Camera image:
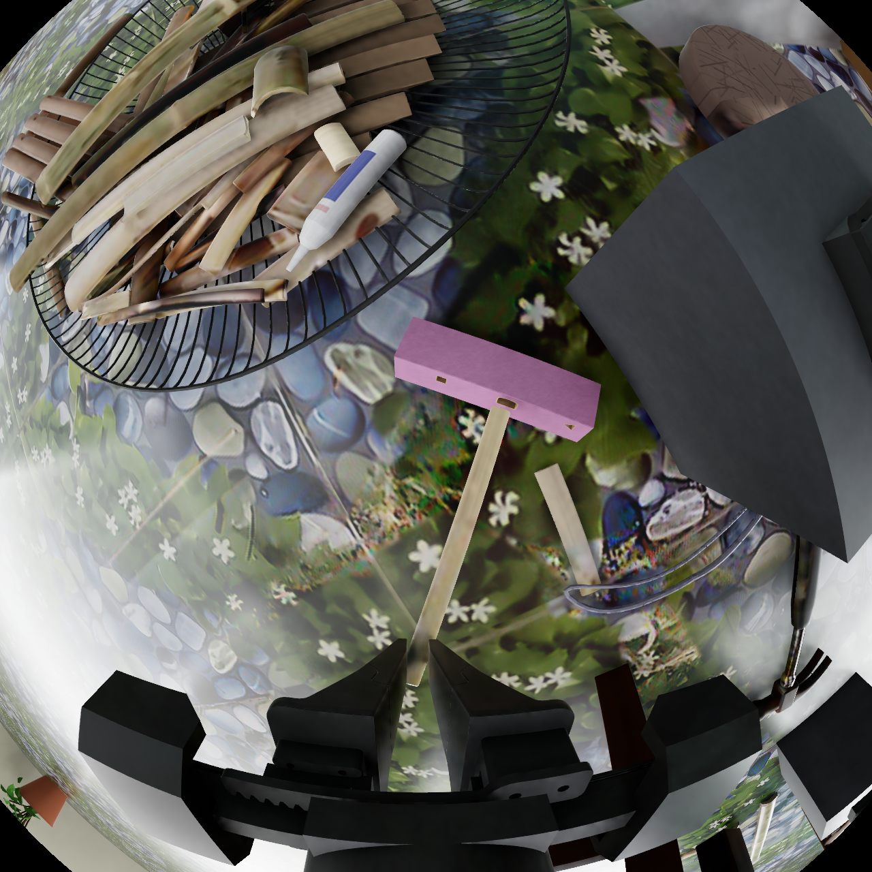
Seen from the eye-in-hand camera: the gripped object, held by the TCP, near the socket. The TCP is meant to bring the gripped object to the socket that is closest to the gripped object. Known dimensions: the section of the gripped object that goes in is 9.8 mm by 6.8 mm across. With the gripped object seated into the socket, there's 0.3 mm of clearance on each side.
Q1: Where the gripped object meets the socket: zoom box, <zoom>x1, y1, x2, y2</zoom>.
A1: <zoom>440, 360, 570, 490</zoom>
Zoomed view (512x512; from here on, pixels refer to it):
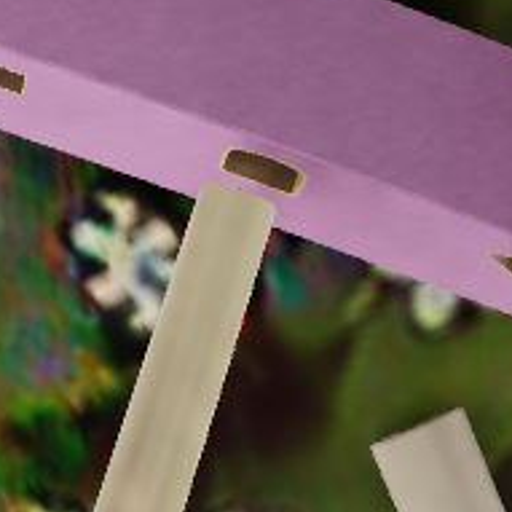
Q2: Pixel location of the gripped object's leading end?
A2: [239, 196]
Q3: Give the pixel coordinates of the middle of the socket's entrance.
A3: [263, 170]
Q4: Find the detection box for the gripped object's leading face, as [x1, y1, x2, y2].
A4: [199, 176, 277, 218]
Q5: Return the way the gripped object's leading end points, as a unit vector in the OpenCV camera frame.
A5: [0.33, -0.88, 0.35]
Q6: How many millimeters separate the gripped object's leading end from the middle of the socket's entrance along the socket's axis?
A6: 7.9 mm
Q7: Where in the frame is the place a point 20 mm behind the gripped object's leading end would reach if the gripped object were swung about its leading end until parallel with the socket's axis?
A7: [195, 336]
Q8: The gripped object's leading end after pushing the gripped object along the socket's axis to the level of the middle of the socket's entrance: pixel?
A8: [255, 144]
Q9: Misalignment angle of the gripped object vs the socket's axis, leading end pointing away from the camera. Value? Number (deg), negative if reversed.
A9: +0.2
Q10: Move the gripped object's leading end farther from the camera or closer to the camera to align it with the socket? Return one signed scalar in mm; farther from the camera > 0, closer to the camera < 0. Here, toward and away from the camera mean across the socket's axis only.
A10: +6.1
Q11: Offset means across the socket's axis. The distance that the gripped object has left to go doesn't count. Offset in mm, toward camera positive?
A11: 6.1 mm
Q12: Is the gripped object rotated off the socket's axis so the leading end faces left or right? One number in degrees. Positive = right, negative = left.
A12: -0.3
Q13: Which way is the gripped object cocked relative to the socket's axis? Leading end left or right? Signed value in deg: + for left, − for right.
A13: +0.3
